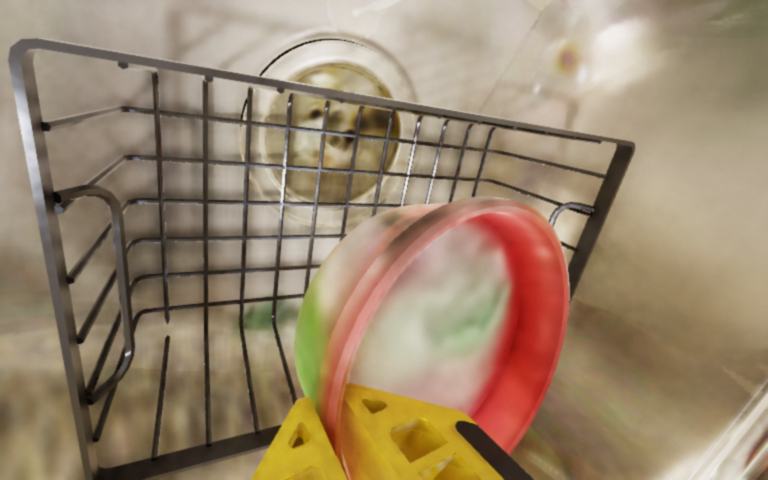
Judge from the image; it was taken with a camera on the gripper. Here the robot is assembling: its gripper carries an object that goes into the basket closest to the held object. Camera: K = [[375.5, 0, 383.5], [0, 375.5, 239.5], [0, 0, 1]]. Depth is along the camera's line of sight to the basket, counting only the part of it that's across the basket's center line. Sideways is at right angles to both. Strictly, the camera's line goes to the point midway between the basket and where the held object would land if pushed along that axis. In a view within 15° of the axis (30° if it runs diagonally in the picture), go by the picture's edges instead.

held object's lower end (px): (403, 318)
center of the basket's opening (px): (400, 280)
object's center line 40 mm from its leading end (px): (474, 363)
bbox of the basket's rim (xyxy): [28, 43, 619, 471]
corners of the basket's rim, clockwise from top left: (28, 43), (619, 142), (529, 362), (98, 471)
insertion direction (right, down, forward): [-0.44, -0.41, 0.80]
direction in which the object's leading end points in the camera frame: [-0.57, -0.22, 0.79]
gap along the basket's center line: 25.6 mm
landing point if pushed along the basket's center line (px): (378, 288)
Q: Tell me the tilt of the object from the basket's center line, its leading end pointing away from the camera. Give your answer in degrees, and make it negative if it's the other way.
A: 2.8
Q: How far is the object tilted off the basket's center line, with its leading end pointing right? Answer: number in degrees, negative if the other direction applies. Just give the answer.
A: -13.2
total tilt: 13.5°
